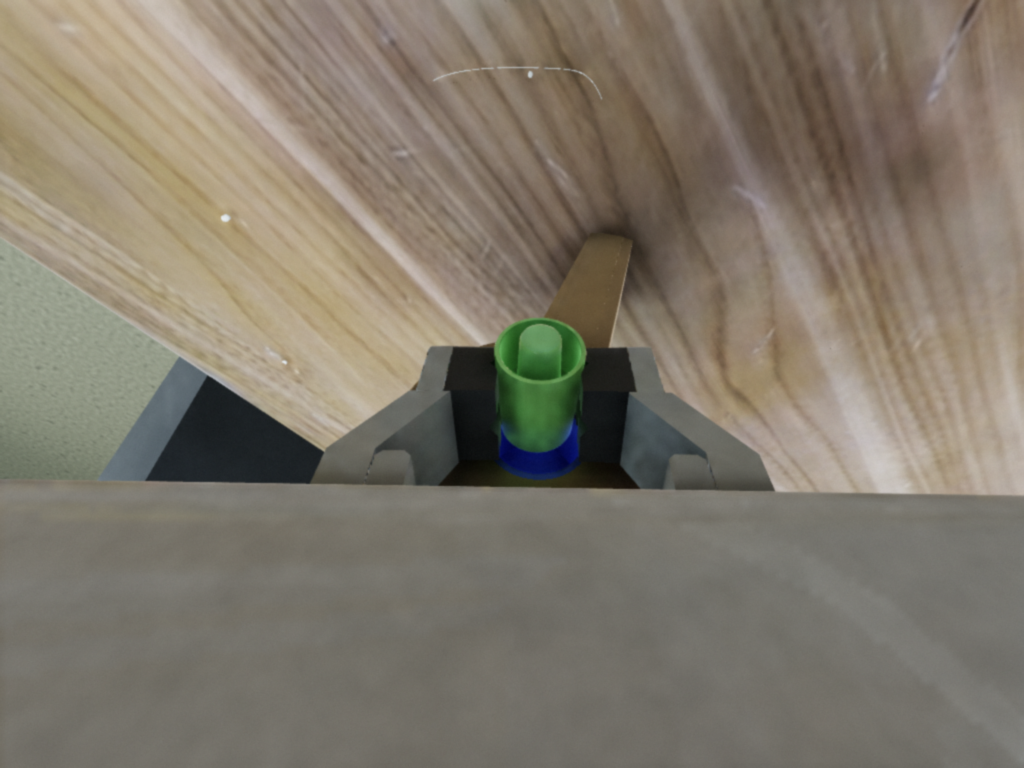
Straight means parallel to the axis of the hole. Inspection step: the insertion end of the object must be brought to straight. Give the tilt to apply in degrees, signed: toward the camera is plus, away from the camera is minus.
5°
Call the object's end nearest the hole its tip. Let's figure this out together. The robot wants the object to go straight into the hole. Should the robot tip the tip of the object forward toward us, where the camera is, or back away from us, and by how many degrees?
Forward toward us, 5 degrees.
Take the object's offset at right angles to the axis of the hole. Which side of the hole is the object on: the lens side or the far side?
the far side
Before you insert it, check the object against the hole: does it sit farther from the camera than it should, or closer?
Farther
